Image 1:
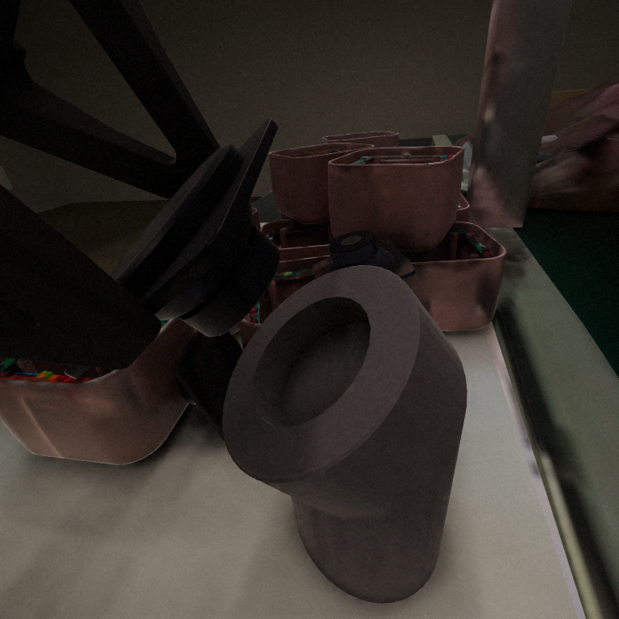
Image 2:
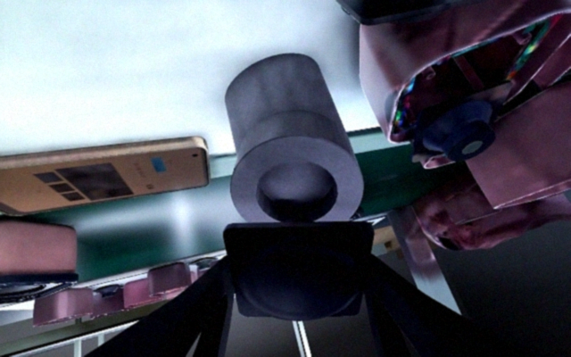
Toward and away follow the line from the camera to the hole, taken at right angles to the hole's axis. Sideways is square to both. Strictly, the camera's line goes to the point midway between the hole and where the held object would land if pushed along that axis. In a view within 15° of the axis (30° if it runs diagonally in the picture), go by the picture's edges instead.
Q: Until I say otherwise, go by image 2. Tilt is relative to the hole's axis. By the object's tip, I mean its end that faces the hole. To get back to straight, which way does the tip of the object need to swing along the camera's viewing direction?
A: Toward the camera
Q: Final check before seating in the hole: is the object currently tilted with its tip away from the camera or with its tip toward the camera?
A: It is tilted with its tip 4° away from the camera.
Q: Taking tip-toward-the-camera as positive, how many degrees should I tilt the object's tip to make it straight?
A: 4 degrees
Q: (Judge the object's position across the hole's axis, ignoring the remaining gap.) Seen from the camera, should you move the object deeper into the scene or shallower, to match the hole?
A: Shallower
